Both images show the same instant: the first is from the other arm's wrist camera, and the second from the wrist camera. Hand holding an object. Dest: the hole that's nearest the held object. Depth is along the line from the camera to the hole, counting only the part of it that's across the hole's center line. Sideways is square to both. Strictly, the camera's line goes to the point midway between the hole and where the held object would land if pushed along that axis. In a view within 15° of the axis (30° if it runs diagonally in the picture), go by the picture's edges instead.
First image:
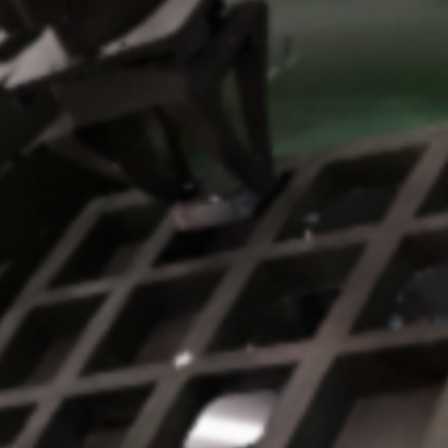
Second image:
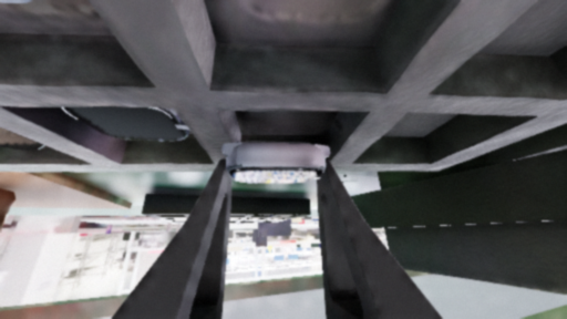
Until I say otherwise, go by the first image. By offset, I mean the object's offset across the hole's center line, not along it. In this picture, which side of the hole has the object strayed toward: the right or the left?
It has strayed toward the right.
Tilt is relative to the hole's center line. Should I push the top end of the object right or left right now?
Left
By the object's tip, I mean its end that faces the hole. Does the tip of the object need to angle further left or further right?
Further right
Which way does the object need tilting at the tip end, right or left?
Right
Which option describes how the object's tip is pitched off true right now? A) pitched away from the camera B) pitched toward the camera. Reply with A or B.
B
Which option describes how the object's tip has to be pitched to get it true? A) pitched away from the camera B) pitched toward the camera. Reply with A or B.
A
